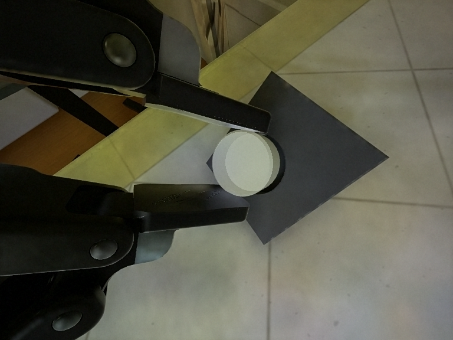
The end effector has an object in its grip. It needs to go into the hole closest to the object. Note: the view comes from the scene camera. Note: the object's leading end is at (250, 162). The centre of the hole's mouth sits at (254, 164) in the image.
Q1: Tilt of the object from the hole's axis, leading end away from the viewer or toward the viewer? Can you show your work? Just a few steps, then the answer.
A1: If it were straight, the object would be seen about 30° from end-on
It's seen about 21° from end-on
Its tail end leans 30 - 21 = 9° toward the viewer, so its leading end points away from the viewer
Answer: Away

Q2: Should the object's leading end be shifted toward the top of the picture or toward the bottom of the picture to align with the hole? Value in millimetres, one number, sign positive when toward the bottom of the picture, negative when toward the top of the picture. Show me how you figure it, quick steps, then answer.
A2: Leading end at (250, 162), hole at (254, 164)
Gap along the axis ≈ 5.0 mm
Pushed straight in, it lands at (255, 162)
Its miss has a component of 1.5 px toward the top of the picture
Scale that way ≈ 2.03 px/mm
Offset = 1.5 / 2.03 = 0.7 mm
Answer: +0.7
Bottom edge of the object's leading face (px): (250, 191)
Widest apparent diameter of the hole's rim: 61 px
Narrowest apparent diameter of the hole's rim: 55 px
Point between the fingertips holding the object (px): (244, 163)
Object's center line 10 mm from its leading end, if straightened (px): (238, 162)
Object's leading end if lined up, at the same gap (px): (249, 164)
